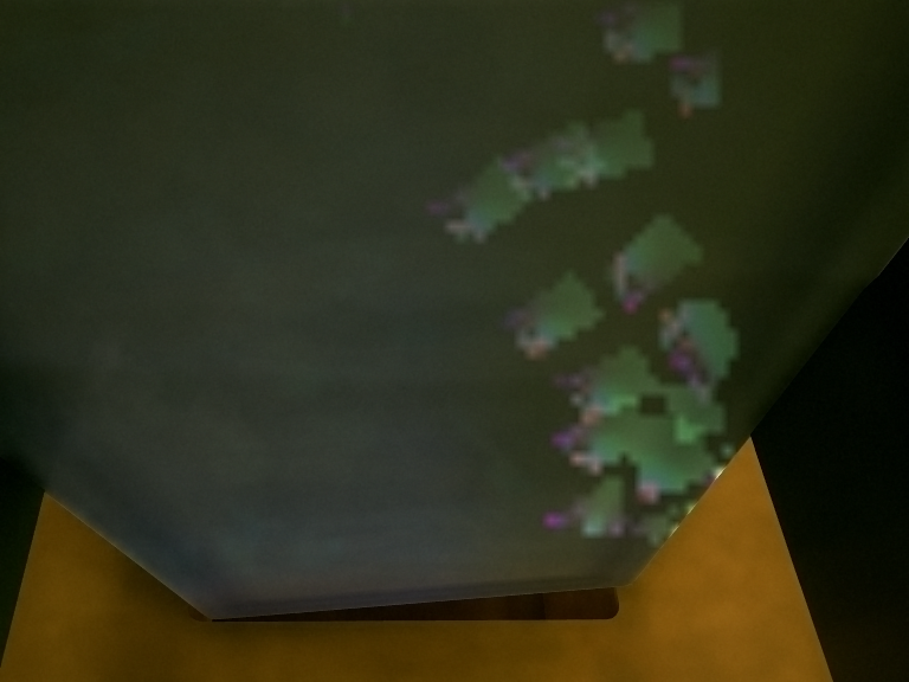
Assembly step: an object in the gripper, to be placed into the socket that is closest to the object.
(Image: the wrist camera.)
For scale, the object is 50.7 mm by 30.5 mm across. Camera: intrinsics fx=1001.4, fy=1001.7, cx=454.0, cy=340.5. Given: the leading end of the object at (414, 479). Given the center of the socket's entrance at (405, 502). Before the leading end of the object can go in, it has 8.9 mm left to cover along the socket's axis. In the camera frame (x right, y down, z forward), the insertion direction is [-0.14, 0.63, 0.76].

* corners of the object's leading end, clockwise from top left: (209, 380), (601, 351), (638, 587), (203, 622)
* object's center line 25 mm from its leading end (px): (404, 404)
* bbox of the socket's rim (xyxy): [185, 396, 621, 621]
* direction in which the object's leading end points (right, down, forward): [0.00, 0.42, 0.91]
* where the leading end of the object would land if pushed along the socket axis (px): (406, 515)
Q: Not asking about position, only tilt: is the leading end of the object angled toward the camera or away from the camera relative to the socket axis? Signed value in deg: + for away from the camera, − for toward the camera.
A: 16
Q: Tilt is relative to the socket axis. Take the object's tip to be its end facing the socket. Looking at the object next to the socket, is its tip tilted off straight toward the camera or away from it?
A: Its tip is tilted off away from the camera.
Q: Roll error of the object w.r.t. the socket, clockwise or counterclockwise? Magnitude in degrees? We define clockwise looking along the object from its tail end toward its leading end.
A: 2° counterclockwise
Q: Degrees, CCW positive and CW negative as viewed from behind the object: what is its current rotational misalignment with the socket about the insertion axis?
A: 2°
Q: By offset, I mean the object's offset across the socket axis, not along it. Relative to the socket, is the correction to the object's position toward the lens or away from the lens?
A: Away from the lens
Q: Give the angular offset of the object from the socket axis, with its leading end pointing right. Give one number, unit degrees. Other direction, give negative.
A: 5
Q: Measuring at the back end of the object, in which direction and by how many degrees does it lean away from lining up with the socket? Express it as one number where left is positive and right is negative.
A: +5°
